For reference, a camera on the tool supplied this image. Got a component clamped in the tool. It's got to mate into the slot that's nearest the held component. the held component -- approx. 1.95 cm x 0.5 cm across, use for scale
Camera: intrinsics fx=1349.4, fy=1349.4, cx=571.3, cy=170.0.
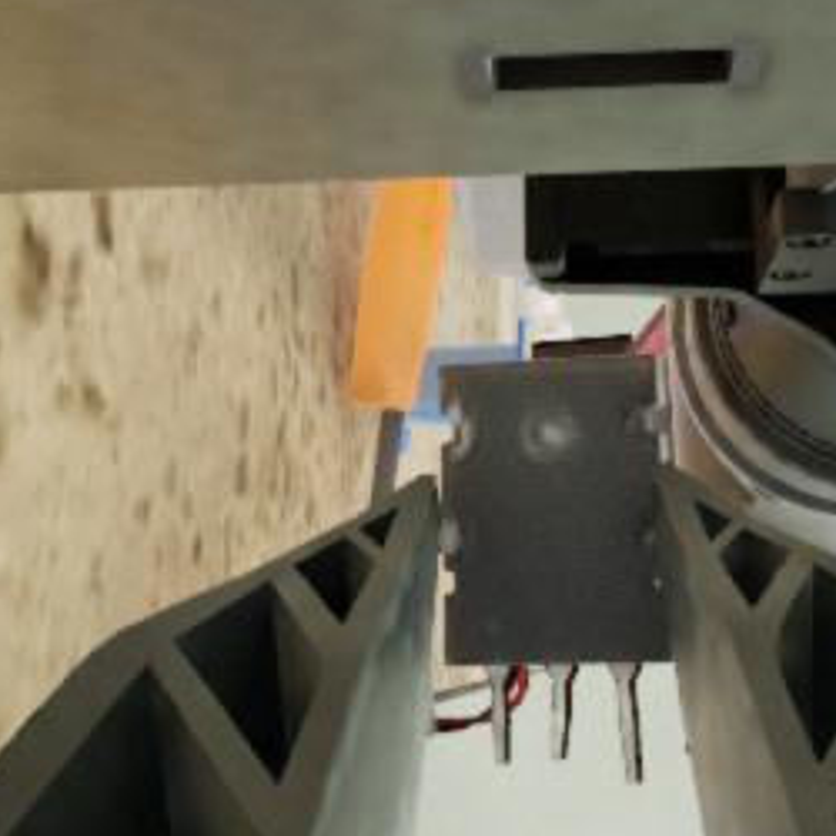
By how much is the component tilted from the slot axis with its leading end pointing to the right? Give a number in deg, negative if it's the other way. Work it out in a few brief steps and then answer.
Leading end at [550, 360]
30 mm back along its center line: [564, 717]
If it were straight, that would be at [558, 723]
The difference has a component of 4.7 px to the right
At about 12.0 px/mm, that's 4.7 / 12.0 = 0.4 mm
Its tail end leans asin(0.4 / 30) = 1° that way, so its leading end points to the left
Answer: -1
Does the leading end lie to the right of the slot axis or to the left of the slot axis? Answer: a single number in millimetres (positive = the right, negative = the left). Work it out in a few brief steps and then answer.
Leading end at [550, 360], slot at [610, 70]
Gap along the axis ≈ 25.2 mm
Pushed straight in, it lands at [545, 99]
Its miss has a component of 66.0 px to the left
Scale that way ≈ 10.73 px/mm
Offset = 66.0 / 10.73 = 6.2 mm
Answer: -6.2
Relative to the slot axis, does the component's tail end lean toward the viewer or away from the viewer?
Away
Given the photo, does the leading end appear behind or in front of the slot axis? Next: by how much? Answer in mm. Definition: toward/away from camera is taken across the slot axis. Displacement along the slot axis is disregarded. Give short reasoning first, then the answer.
Leading end at [550, 360], slot at [610, 70]
Gap along the axis ≈ 25.2 mm
Pushed straight in, it lands at [545, 99]
Its miss has a component of 26.6 px away from the viewer
Scale that way ≈ 4.2 px/mm
Offset = 26.6 / 4.2 = 6.3 mm
Answer: Behind, 6.3 mm
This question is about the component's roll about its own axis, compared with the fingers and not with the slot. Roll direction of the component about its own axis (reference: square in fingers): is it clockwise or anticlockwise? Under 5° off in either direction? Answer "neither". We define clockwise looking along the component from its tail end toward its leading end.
Anticlockwise
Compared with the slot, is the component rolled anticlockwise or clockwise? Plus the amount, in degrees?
Anticlockwise, 9°
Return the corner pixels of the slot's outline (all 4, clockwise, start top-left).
[485, 57], [735, 48], [728, 82], [492, 91]
